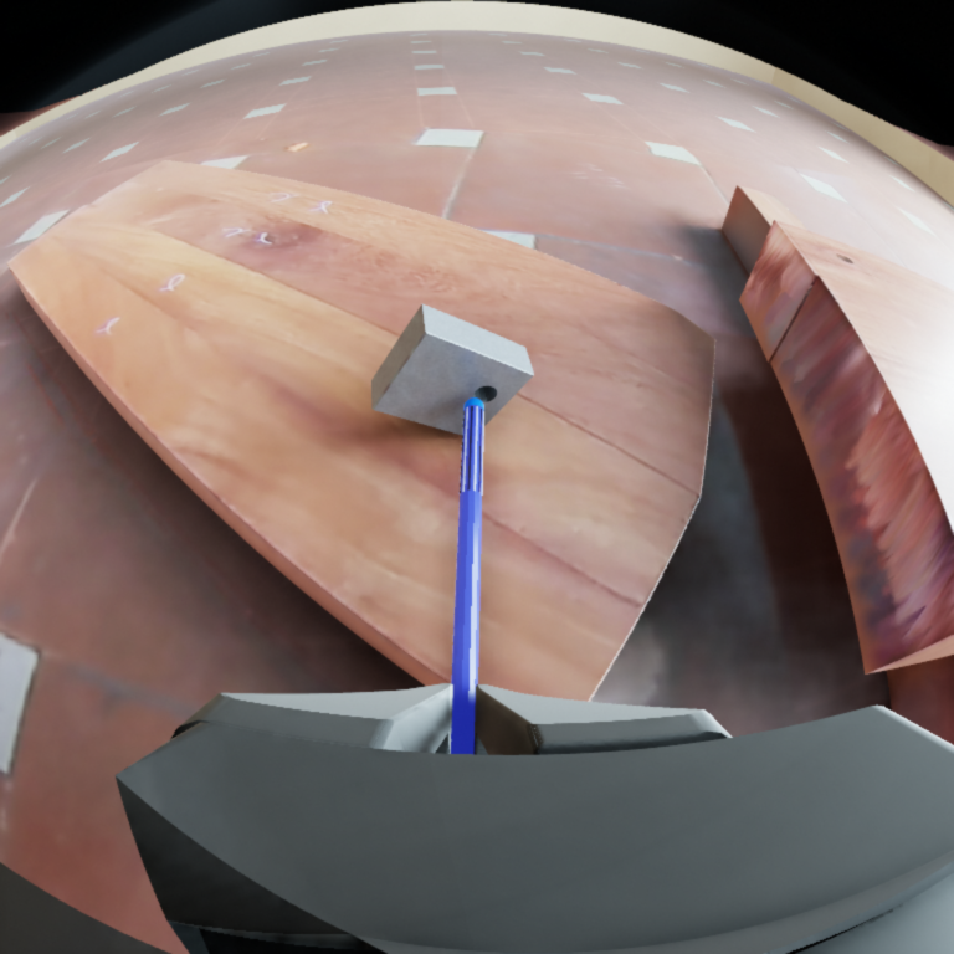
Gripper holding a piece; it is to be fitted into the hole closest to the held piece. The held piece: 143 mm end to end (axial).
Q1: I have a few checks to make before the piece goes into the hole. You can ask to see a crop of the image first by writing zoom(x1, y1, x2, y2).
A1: zoom(400, 360, 530, 490)
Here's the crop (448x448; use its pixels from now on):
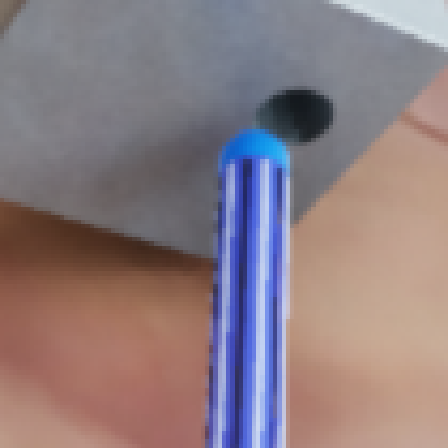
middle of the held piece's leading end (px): x=254, y=147
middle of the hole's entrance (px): x=293, y=118
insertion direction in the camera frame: [-0.15, -0.83, 0.54]
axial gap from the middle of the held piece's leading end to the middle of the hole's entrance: 3.5 mm
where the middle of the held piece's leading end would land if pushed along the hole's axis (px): x=249, y=121

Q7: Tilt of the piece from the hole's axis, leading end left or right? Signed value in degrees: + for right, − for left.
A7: 10

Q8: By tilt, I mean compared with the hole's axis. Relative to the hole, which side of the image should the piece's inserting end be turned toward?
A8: Left
